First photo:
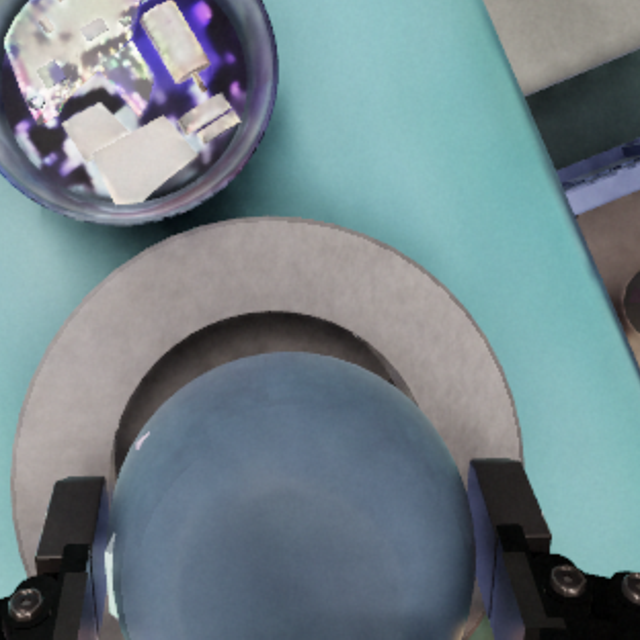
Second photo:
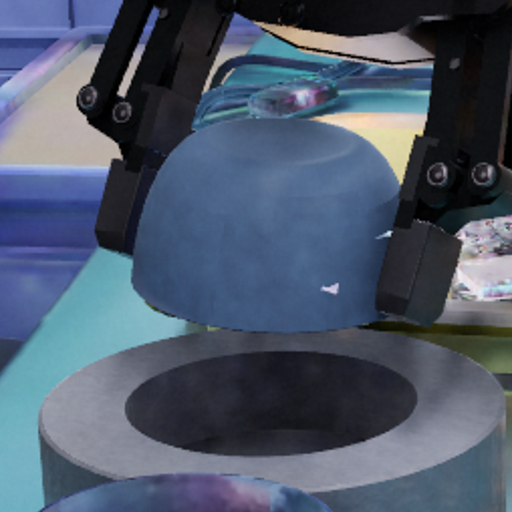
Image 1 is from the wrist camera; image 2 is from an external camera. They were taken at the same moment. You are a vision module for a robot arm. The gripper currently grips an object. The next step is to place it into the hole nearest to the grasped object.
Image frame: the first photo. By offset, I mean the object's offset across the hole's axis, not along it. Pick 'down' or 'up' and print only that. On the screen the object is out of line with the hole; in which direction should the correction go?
up
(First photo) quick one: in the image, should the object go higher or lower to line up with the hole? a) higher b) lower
a
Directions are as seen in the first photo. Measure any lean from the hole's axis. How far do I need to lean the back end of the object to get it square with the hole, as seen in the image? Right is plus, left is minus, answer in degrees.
4.2°
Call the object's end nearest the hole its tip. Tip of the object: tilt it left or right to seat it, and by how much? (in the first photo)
Left by 4.2°
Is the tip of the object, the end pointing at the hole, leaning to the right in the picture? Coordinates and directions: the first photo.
Yes
